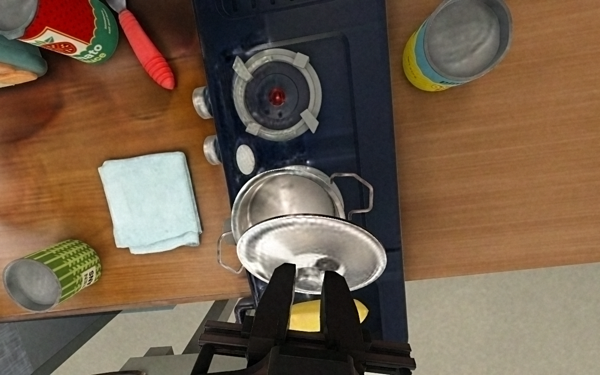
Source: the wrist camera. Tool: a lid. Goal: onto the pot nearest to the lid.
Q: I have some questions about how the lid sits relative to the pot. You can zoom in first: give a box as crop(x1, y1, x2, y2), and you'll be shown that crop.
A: crop(220, 75, 520, 375)
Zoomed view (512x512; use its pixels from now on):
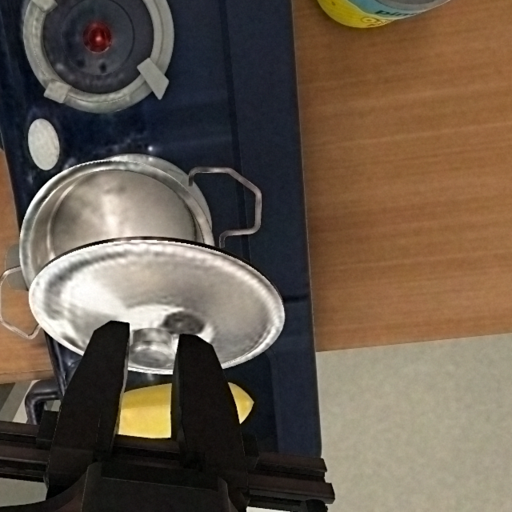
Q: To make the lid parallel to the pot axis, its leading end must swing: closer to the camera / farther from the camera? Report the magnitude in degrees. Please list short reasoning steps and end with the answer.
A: If it were straight, the lid would be seen about 28° from end-on
It's seen about 60° from end-on
Its back end leans 60 - 28 = 32° farther from the camera, so its leading end points closer to the camera
Answer: 32 deg farther
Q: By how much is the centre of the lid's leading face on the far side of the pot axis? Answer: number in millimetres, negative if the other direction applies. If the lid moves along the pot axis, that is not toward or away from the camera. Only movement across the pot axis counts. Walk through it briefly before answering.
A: Leading end at (154, 315), pot at (114, 259)
Gap along the axis ≈ 36.7 mm
Pushed straight on, it lands at (157, 277)
Its miss has a component of 9.7 px farther from the camera
Scale that way ≈ 2.02 px/mm
Offset = 9.7 / 2.02 = 4.8 mm
Answer: 4.8
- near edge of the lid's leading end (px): (183, 237)
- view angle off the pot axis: 22 deg
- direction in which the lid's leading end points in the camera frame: [0.09, -0.70, 0.71]
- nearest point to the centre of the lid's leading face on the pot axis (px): (102, 293)
